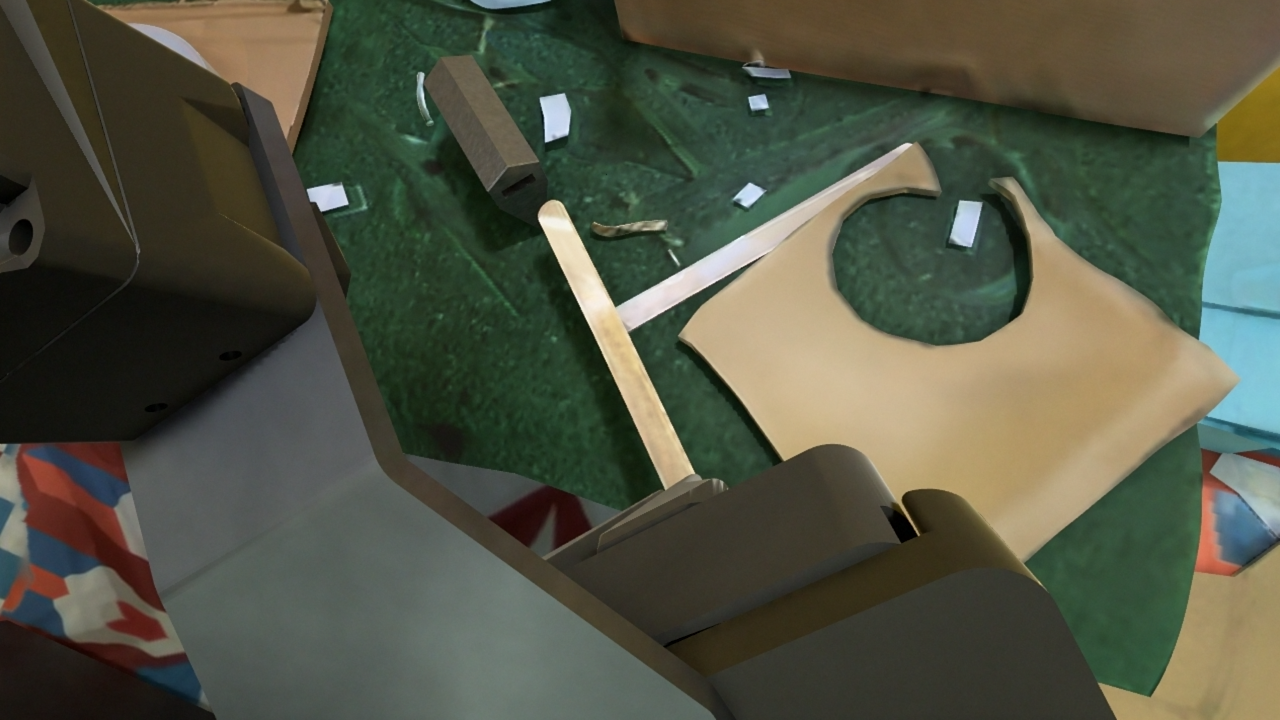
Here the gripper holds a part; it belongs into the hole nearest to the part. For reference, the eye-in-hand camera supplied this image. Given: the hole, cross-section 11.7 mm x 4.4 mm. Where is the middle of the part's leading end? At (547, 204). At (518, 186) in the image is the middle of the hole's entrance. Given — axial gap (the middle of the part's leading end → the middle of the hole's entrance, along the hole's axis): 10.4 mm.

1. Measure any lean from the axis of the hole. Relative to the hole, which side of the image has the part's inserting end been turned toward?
Right
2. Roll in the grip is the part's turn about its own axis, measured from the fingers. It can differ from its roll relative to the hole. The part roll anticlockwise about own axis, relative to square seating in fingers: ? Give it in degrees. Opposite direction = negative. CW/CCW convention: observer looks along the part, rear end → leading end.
9
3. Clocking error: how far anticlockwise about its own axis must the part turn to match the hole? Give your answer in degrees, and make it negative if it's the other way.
-23
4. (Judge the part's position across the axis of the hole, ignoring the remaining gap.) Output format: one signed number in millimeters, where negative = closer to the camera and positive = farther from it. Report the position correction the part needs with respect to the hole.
-1.2
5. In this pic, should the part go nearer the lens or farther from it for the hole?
Nearer
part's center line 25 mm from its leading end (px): (577, 268)
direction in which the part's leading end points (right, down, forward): [-0.42, -0.86, 0.30]
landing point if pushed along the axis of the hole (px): (532, 180)
